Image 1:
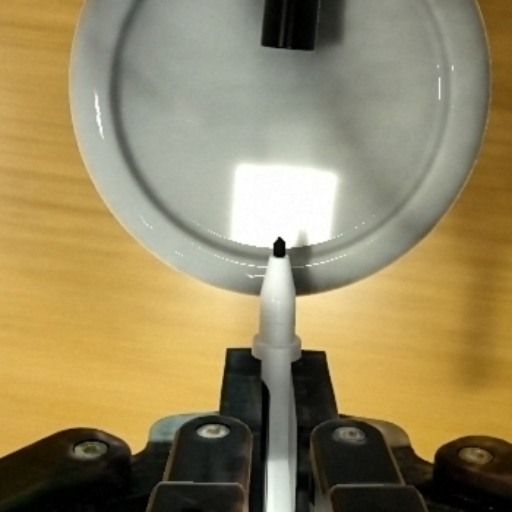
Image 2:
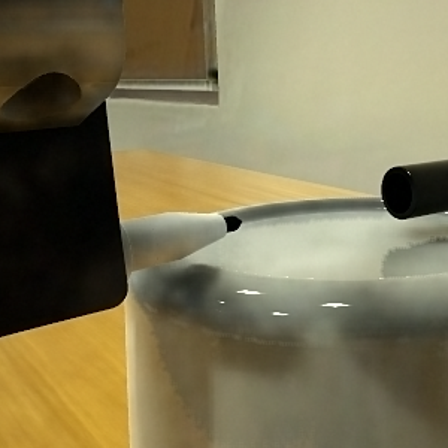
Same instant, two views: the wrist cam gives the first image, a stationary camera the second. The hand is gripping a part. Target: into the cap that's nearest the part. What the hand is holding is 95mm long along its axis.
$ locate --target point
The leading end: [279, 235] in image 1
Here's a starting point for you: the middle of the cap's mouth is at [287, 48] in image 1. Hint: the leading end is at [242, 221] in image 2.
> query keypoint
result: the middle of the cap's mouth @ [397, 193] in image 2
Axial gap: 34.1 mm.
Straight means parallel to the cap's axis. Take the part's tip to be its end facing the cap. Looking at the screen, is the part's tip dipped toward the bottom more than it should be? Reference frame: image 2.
No
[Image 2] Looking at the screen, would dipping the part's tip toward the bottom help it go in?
Yes
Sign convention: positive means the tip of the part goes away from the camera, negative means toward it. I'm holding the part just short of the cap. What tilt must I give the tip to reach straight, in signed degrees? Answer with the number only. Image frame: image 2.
-3
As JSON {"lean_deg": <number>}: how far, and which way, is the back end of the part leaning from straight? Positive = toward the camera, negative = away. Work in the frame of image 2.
{"lean_deg": 3}
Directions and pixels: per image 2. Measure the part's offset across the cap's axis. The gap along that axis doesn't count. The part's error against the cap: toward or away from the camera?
Toward
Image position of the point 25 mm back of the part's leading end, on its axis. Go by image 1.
[276, 357]
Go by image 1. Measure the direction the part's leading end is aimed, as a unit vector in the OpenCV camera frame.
[0.02, -0.95, -0.32]
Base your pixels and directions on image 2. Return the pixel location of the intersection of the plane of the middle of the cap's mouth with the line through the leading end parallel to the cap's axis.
[404, 194]
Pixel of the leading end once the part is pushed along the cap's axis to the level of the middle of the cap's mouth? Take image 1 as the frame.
[297, 49]
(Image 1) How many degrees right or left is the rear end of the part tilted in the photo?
4° right.
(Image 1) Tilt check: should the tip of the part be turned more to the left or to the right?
right
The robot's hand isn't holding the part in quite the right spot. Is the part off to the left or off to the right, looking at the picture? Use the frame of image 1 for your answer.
It's off to the right.
